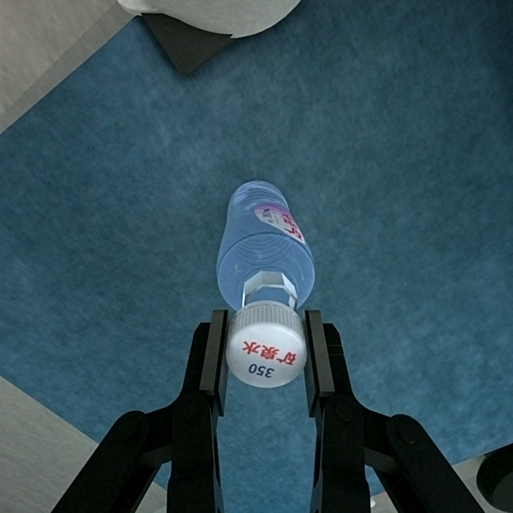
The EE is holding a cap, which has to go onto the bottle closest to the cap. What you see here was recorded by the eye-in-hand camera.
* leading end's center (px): [266, 332]
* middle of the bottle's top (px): [270, 307]
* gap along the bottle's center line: 0.0139 m
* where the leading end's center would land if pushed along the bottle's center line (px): [264, 313]
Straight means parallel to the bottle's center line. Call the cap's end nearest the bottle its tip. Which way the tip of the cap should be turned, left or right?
It should be turned to the left.
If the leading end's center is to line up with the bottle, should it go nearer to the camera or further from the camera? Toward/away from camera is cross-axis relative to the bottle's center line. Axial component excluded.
nearer
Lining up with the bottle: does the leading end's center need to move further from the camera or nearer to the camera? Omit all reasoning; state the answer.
nearer
